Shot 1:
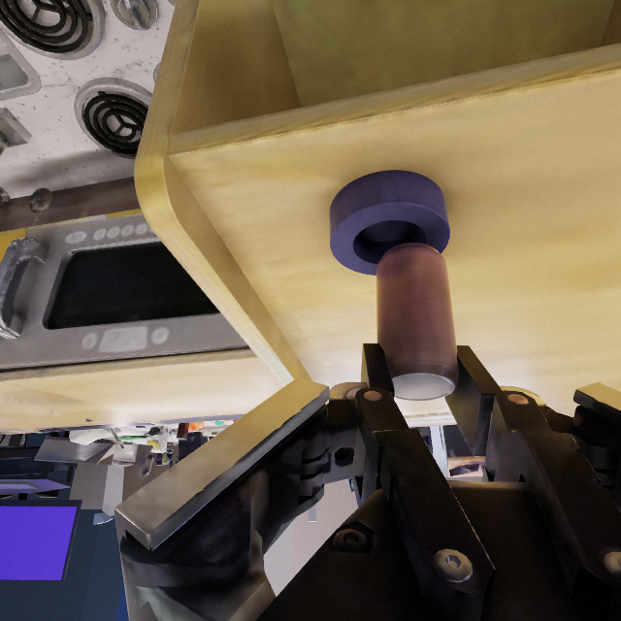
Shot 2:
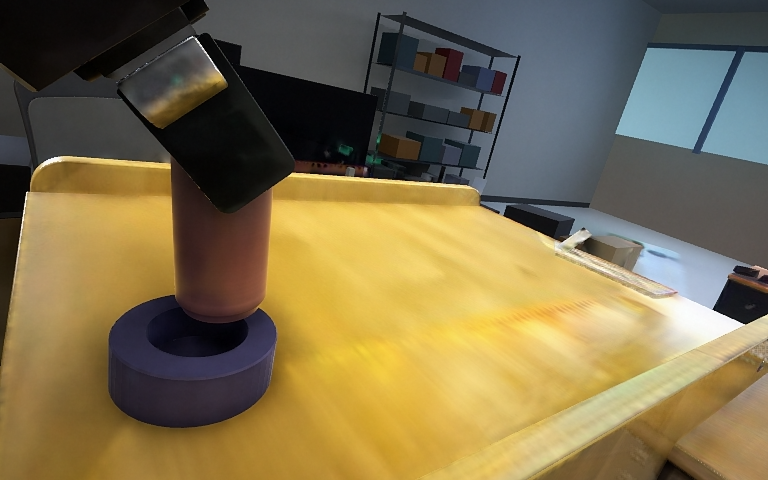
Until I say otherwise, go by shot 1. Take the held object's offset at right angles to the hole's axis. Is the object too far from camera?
Yes
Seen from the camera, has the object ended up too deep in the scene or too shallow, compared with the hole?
Too deep
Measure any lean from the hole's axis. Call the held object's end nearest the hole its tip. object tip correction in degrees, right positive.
-2.6
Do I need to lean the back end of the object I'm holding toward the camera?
No.
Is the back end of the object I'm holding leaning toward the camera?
Yes.
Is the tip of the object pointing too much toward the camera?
No
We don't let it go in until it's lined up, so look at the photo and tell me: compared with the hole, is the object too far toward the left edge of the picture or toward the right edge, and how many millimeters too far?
Toward the right edge, 7.5 mm
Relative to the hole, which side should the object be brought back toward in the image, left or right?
Left
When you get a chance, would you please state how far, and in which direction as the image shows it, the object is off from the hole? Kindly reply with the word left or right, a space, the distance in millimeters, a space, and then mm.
right 7.5 mm
